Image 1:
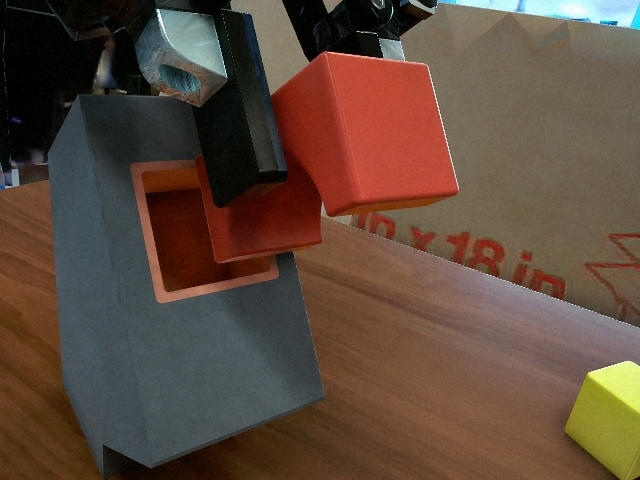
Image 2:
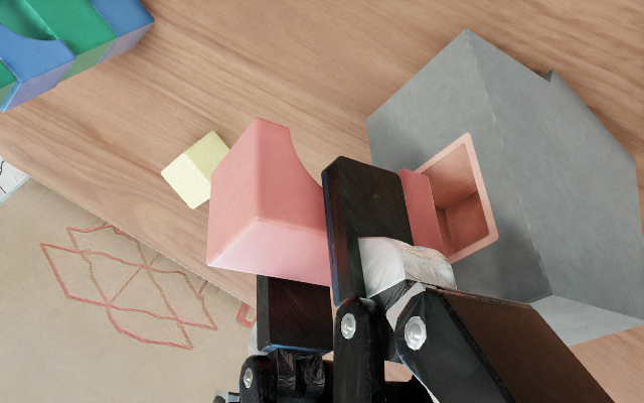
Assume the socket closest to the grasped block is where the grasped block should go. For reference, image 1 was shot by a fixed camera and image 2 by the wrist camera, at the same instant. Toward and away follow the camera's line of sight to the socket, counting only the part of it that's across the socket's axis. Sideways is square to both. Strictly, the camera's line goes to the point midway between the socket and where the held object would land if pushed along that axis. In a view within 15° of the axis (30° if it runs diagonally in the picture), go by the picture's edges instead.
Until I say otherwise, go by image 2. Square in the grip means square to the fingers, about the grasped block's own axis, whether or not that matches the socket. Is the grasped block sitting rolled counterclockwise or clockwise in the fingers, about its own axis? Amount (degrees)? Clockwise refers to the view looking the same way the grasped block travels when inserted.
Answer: 1.5° clockwise
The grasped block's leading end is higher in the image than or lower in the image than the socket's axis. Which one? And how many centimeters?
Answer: 1.1 cm lower
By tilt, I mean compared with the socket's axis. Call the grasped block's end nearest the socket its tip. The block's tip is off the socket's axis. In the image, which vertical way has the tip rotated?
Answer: Up
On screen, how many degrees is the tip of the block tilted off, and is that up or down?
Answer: 1.9°, up
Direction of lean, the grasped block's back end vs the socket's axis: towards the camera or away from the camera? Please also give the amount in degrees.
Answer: 0.2° away
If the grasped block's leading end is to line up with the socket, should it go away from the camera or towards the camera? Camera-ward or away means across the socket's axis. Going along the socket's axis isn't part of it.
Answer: Towards
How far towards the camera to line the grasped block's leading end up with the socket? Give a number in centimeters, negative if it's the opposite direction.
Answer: 0.8
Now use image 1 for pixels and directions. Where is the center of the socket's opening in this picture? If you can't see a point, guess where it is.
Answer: (209, 224)
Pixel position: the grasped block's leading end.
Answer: (251, 206)
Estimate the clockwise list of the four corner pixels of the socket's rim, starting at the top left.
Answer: (140, 171), (248, 164), (271, 271), (164, 292)
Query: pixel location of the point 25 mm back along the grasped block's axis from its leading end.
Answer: (299, 180)
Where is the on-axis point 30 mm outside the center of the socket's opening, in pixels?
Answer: (263, 196)
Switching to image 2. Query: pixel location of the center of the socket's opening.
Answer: (436, 210)
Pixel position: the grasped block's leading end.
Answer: (405, 237)
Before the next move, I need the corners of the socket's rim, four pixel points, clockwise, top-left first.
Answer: (394, 191), (464, 141), (490, 235), (408, 277)
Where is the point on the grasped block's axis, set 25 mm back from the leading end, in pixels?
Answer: (340, 220)
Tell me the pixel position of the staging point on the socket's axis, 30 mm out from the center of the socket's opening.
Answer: (358, 183)
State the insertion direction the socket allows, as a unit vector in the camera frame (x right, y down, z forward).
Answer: [0.82, 0.26, 0.51]
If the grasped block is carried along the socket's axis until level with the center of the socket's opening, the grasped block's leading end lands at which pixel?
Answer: (408, 238)
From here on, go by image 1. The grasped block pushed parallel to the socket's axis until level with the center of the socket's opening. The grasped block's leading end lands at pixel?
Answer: (248, 207)
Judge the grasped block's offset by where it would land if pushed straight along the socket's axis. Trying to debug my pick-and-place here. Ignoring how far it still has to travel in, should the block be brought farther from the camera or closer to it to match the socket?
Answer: Closer
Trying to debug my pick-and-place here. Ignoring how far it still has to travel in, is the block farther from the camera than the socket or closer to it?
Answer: Farther
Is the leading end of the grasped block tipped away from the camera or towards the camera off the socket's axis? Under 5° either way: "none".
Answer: none
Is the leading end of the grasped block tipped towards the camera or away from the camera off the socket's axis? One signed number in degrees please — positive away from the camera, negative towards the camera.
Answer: -1.7
